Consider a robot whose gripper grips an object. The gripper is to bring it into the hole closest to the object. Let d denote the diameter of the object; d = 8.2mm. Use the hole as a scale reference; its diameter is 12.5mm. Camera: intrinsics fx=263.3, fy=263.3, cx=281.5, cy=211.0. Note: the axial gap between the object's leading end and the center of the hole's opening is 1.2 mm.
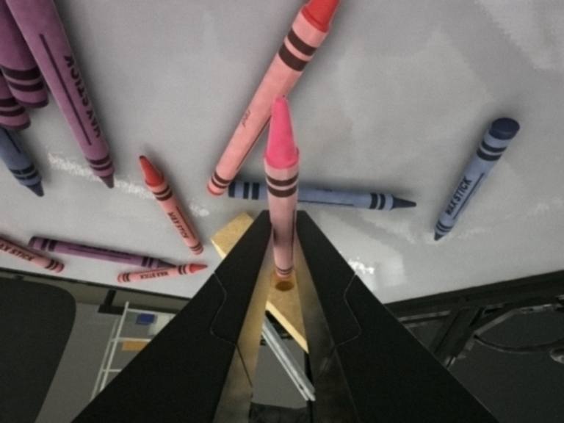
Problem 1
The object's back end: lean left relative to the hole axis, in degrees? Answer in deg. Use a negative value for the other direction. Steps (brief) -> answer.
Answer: Leading end at [284, 271]
50 mm back along its center line: [283, 218]
If it were straight, that would be at [281, 220]
The difference has a component of 2.0 px right
At about 3.11 px/mm, that's 2.0 / 3.11 = 0.6 mm
Its back end leans asin(0.6 / 50) = 1° that way, so its leading end points left
Final answer: -1
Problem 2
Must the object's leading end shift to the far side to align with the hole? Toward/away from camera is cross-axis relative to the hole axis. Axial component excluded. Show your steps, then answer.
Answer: Leading end at [284, 271], hole at [284, 278]
Gap along the axis ≈ 1.2 mm
Pushed straight in, it lands at [284, 272]
Its miss has a component of 6.1 px to the far side
Scale that way ≈ 2.03 px/mm
Offset = 6.1 / 2.03 = 3.0 mm
Final answer: no
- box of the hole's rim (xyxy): [271, 265, 297, 291]
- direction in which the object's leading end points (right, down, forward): [0.02, 0.53, 0.85]
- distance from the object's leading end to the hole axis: 3.1 mm
